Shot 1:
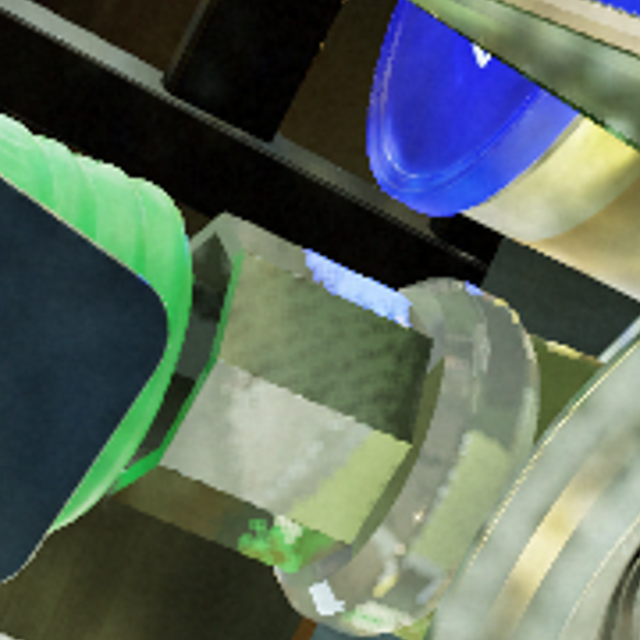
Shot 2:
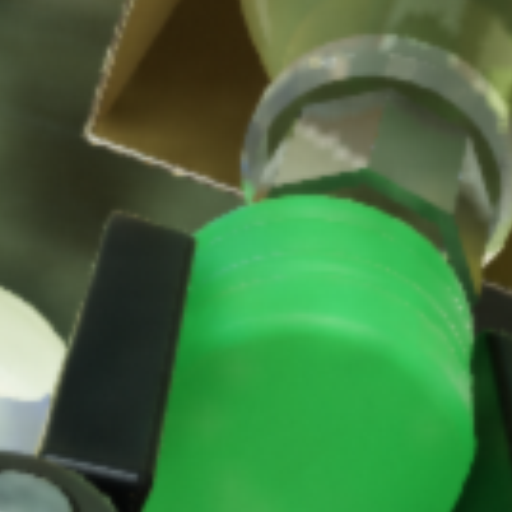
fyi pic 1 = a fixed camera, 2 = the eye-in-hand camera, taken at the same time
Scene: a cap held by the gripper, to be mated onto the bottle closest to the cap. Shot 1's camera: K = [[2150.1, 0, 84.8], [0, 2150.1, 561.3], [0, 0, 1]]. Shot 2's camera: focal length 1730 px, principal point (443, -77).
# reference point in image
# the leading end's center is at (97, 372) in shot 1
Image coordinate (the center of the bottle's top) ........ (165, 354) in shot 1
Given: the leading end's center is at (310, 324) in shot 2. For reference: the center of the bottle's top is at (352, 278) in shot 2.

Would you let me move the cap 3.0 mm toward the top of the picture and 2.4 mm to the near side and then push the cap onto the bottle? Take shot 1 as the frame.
No. Swing the cap's back end 7 deg to the far side, pivoting on its leading end. Then make that move, and guide it straight on.
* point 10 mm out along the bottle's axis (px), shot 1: (33, 295)
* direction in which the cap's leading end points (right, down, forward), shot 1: [0.84, 0.34, 0.42]
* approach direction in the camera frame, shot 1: [0.88, 0.36, 0.30]
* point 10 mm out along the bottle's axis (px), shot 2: (332, 349)
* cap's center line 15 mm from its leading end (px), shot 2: (300, 444)
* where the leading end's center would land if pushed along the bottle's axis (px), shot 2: (317, 302)
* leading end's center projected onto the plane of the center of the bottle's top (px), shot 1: (138, 390)
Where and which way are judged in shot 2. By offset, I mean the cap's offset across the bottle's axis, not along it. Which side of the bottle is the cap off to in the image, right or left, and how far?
Left, 2.2 mm
